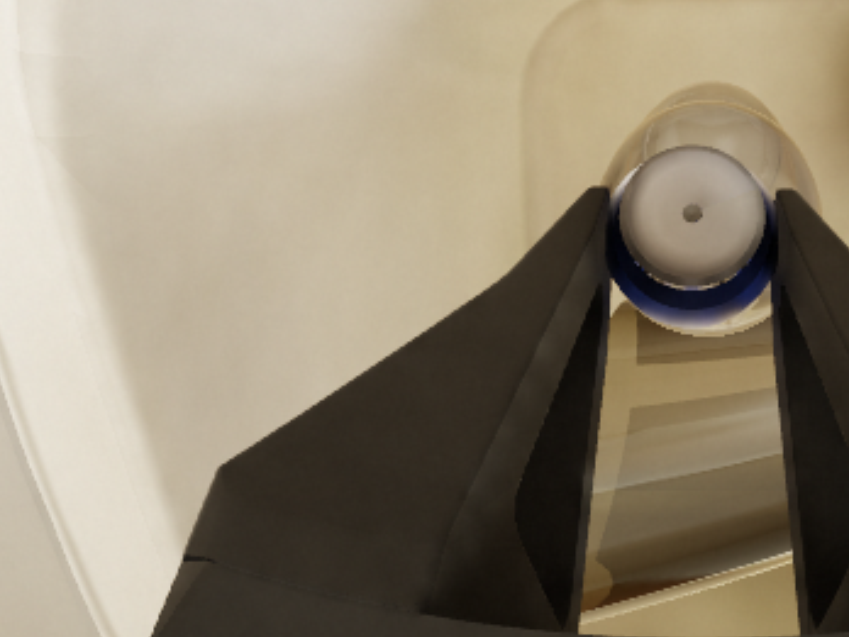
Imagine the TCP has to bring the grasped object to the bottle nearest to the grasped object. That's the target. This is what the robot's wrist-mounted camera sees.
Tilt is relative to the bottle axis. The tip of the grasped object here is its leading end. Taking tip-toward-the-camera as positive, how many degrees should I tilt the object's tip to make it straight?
23.5 degrees
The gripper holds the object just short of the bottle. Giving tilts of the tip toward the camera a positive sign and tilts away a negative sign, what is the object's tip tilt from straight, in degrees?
-23.5°
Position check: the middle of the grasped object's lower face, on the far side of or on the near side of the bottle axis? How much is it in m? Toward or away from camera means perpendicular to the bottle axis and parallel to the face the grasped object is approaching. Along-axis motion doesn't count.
near side, 0.0109 m
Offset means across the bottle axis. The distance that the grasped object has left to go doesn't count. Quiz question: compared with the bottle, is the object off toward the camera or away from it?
Toward it
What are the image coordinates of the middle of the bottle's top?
(705, 283)
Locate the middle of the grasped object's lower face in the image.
(691, 248)
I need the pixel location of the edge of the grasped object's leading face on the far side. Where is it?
(685, 328)
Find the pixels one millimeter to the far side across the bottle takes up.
5.1
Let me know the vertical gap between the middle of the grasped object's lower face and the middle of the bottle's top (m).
0.0158 m
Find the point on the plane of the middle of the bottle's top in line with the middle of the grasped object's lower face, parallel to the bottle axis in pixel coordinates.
(694, 226)
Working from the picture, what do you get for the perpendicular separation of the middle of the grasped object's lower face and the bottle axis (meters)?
0.0113 m
